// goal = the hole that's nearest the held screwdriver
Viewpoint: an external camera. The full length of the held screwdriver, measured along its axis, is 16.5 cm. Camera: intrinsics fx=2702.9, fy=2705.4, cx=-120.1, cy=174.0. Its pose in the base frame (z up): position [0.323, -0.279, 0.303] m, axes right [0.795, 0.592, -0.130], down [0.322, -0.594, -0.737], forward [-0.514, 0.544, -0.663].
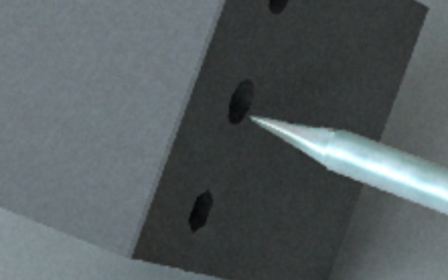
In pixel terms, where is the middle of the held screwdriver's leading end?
(259, 120)

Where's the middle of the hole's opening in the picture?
(241, 101)

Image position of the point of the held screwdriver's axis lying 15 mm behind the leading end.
(352, 155)

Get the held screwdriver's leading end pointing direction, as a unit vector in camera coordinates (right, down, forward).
[-0.75, -0.32, 0.58]

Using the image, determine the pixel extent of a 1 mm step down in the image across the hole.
7.3

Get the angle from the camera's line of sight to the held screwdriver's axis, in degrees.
61

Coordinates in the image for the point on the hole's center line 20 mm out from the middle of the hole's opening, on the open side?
(369, 147)

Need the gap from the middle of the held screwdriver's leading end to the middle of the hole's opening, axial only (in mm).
3

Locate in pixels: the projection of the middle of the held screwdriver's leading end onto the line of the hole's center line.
(262, 109)

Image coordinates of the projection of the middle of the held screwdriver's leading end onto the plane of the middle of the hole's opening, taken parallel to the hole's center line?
(238, 112)

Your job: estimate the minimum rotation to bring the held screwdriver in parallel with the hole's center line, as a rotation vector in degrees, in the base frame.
[0, 3, 4]

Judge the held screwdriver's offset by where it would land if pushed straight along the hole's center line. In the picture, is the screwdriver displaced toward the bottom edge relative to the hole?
Yes

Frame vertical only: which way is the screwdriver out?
Toward the bottom

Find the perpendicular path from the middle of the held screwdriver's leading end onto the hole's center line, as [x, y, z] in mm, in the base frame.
[0.0, 0.9, 1.4]

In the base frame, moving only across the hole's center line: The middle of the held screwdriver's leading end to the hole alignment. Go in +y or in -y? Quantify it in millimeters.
1 mm +y

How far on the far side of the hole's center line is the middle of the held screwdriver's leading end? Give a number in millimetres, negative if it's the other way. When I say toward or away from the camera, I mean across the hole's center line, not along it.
0

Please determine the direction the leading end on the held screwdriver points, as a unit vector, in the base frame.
[-1.00, 0.07, -0.05]

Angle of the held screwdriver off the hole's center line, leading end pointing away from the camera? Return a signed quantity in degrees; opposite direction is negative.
+5

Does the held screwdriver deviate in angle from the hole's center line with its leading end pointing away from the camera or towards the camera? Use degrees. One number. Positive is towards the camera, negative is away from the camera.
-5
